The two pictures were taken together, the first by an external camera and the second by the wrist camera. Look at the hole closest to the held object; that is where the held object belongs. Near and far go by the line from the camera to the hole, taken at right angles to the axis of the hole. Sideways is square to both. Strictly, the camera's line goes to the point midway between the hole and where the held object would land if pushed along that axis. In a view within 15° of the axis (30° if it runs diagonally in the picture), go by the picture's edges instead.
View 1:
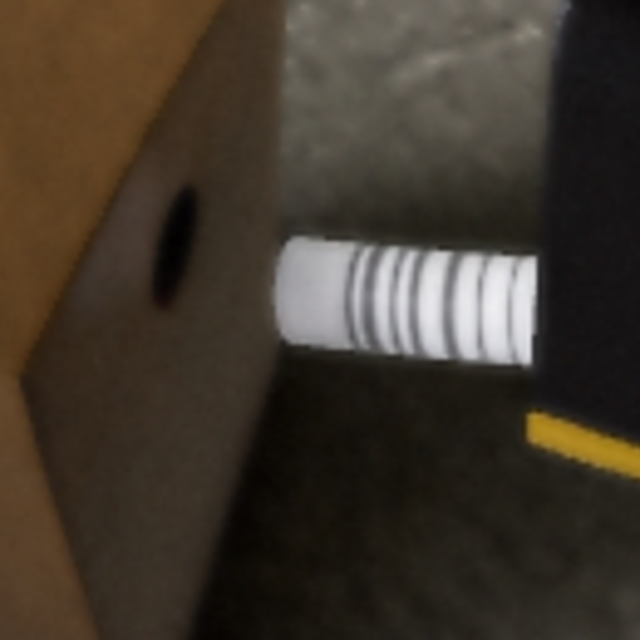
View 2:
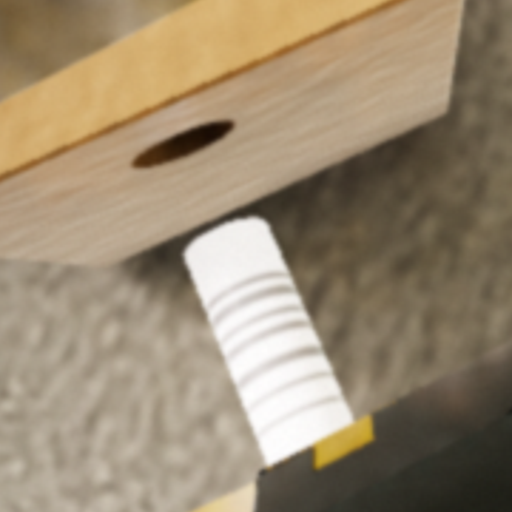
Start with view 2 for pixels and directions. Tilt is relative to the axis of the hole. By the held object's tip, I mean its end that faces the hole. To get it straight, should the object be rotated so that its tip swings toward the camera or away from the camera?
Toward the camera
